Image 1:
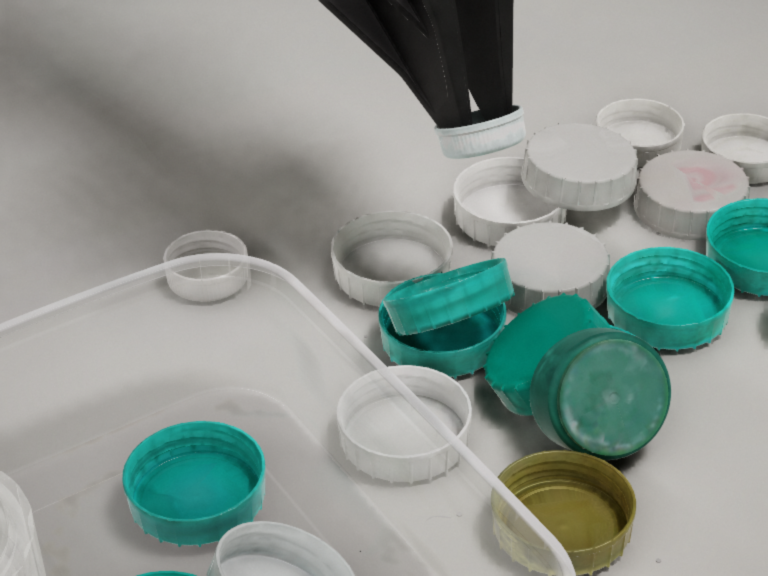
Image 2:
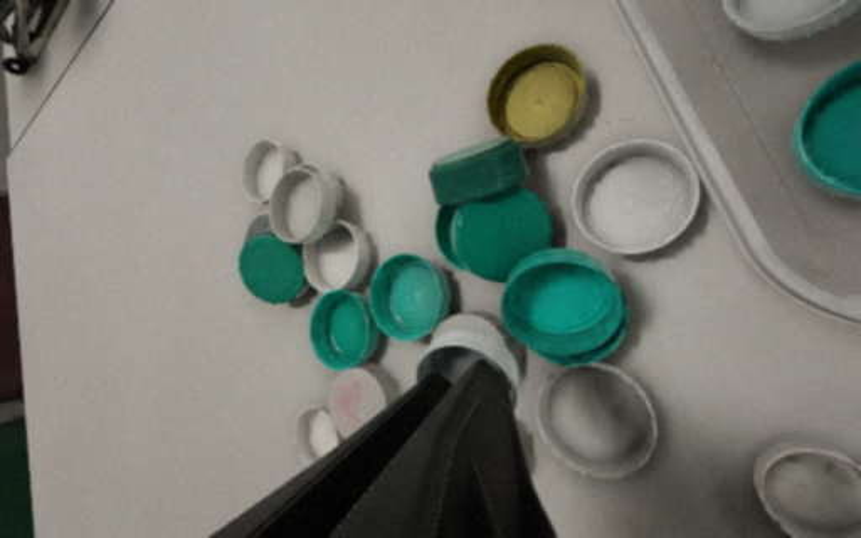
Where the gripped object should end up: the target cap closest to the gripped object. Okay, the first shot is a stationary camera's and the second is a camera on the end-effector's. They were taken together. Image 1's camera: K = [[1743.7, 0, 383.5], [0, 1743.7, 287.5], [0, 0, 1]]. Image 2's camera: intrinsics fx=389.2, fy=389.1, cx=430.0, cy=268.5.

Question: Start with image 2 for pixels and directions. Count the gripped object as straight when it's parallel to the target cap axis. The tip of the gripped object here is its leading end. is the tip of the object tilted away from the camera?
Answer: yes
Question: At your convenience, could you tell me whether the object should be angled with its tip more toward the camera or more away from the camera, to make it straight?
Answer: Toward
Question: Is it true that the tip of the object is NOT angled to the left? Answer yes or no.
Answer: yes
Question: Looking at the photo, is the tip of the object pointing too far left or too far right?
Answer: It's pointing too far right.
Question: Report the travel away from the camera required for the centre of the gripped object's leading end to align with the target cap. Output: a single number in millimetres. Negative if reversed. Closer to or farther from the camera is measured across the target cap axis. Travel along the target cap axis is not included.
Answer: +5
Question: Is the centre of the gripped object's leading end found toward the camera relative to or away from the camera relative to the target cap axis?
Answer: Toward
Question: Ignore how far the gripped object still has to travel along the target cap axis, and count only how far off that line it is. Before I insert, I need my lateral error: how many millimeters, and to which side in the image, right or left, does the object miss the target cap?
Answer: 25 mm, left
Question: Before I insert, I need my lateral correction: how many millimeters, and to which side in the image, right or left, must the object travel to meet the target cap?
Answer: 25 mm, right
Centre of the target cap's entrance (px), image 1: [444, 279]
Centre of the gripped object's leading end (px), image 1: [485, 148]
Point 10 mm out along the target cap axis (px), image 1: [433, 249]
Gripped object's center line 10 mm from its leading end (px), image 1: [478, 117]
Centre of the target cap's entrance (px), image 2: [559, 311]
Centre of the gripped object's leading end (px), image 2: [472, 365]
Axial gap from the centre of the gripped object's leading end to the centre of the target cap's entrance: 35 mm
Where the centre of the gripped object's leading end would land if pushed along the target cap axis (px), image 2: [486, 295]
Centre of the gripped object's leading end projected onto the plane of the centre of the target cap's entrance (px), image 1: [521, 254]
